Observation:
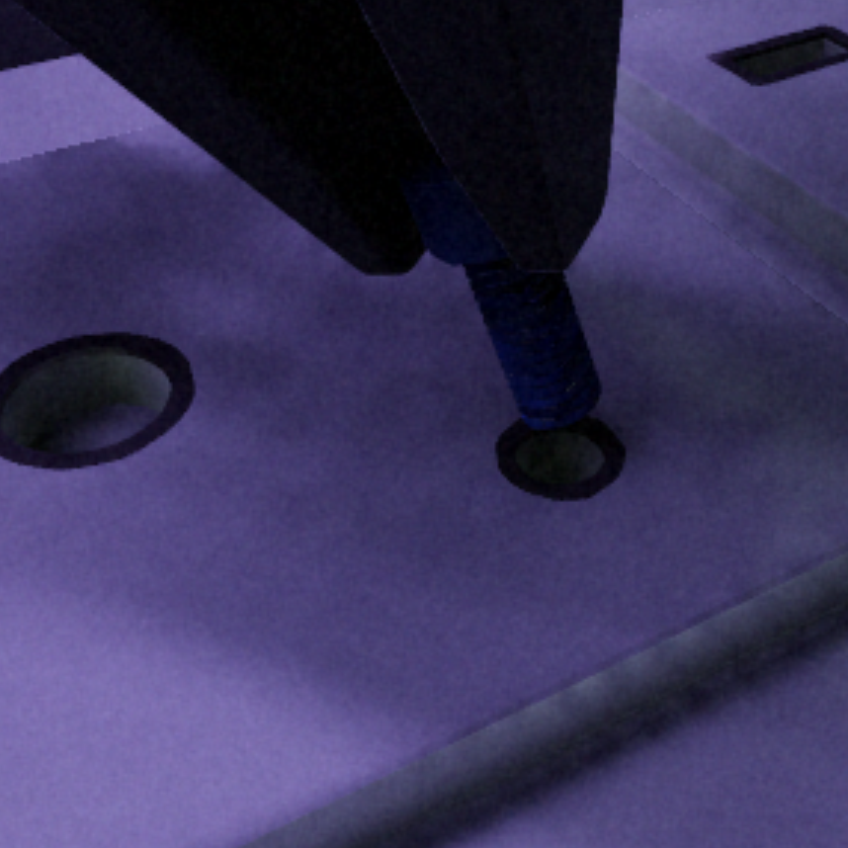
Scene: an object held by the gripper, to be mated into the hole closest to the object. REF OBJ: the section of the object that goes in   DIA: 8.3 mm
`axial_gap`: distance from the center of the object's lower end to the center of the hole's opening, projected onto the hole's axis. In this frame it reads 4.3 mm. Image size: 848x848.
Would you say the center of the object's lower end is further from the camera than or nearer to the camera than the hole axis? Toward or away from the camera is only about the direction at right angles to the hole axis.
Further

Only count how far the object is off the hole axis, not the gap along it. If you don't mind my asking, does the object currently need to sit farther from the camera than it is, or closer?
closer

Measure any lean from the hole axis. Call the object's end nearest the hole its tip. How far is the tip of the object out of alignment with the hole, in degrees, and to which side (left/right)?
17.6 degrees, right

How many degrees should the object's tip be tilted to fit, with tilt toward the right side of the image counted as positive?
-17.6°

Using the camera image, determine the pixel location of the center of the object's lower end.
(560, 401)

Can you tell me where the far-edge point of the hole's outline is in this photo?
(561, 423)

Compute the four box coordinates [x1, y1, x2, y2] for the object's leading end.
[519, 374, 602, 429]

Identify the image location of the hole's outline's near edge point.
(558, 484)

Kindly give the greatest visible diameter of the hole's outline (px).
90 px

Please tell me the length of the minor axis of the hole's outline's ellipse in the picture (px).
60 px

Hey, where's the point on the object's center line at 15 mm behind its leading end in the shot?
(514, 273)

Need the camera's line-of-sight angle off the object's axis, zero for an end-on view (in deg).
53.9°

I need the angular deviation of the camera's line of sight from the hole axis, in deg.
48.0°

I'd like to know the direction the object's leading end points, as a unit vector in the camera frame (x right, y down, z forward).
[0.30, 0.73, 0.61]

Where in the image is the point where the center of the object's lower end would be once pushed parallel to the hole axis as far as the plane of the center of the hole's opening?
(559, 435)
